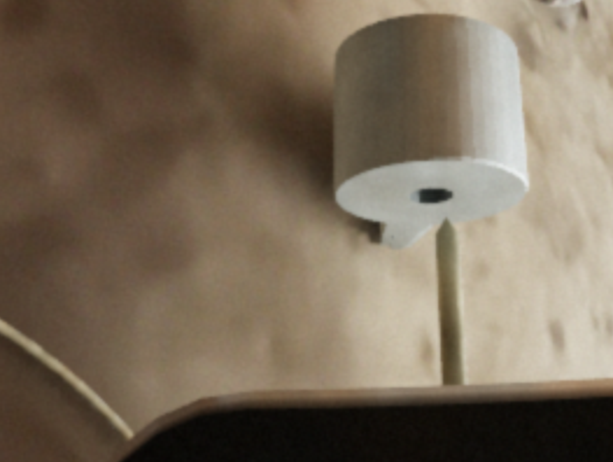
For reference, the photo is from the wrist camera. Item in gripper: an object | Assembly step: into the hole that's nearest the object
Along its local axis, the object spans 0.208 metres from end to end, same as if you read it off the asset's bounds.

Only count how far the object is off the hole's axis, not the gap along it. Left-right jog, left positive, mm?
2 mm

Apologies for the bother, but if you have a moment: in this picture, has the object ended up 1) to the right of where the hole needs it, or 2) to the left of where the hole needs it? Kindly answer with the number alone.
1
